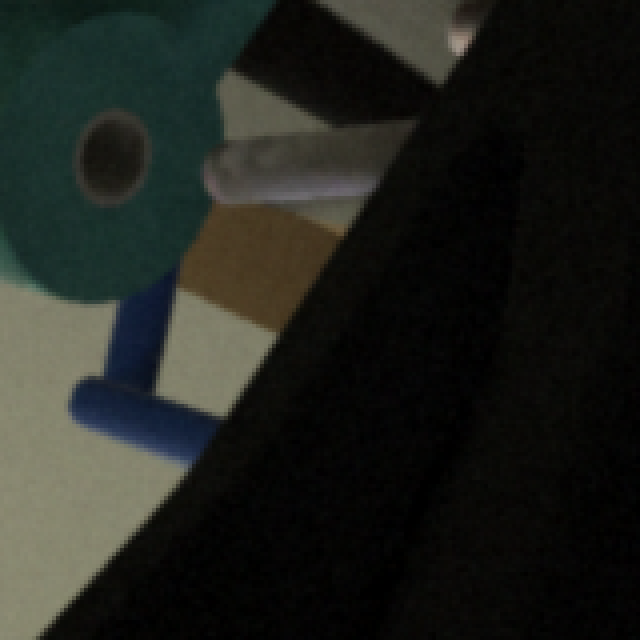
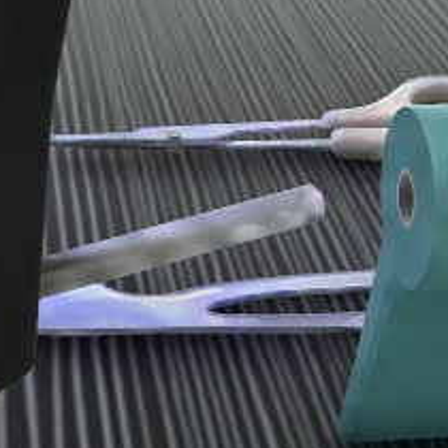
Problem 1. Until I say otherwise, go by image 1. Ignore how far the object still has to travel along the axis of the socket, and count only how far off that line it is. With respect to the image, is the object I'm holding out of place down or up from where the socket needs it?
up

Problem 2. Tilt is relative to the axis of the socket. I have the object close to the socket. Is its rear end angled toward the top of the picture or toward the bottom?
Top

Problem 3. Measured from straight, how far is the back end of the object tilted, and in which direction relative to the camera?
18°, toward the camera

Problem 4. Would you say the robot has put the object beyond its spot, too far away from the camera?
Yes

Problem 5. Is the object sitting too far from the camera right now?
Yes
